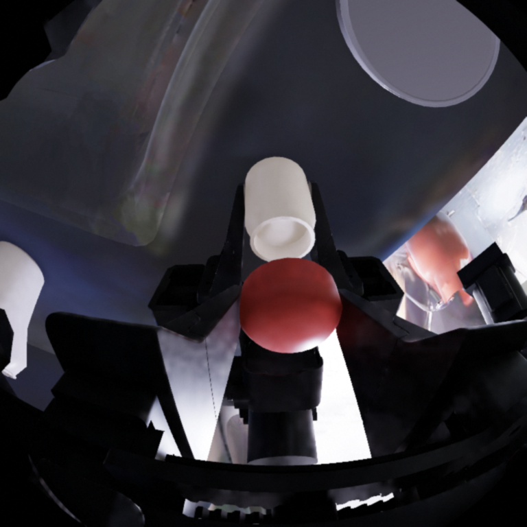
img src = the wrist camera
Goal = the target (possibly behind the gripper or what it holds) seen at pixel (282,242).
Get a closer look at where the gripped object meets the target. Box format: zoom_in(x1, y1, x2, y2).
zoom_in(210, 160, 410, 360)
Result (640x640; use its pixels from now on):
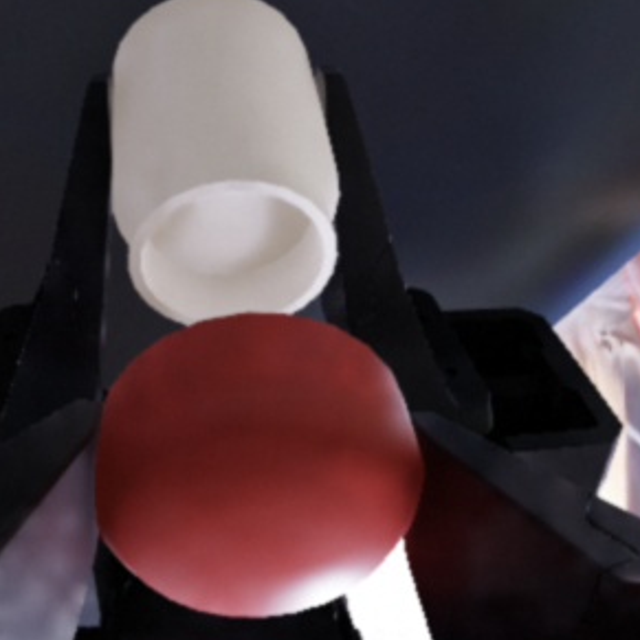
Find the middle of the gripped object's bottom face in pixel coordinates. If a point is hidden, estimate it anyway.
(253, 441)
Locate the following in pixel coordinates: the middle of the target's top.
(233, 262)
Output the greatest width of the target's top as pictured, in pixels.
208 px
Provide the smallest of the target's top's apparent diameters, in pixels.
147 px
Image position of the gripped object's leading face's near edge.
(240, 312)
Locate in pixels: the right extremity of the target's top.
(338, 251)
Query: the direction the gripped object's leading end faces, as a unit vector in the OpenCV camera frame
[0.02, -0.56, 0.83]
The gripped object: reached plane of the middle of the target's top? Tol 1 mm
no
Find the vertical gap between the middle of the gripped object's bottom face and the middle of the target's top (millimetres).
34.3 mm
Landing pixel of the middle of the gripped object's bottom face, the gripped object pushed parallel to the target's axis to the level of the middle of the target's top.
(234, 263)
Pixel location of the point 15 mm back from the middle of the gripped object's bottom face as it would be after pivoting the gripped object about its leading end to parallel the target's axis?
(263, 540)
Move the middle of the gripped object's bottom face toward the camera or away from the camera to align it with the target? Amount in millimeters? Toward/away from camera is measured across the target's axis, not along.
toward, 0.2 mm
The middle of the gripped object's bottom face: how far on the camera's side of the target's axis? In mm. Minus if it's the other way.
-0.2
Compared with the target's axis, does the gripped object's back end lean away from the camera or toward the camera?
toward
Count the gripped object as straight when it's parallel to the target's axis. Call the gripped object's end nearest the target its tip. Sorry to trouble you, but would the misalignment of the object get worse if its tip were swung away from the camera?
Yes
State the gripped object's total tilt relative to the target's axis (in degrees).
15 deg
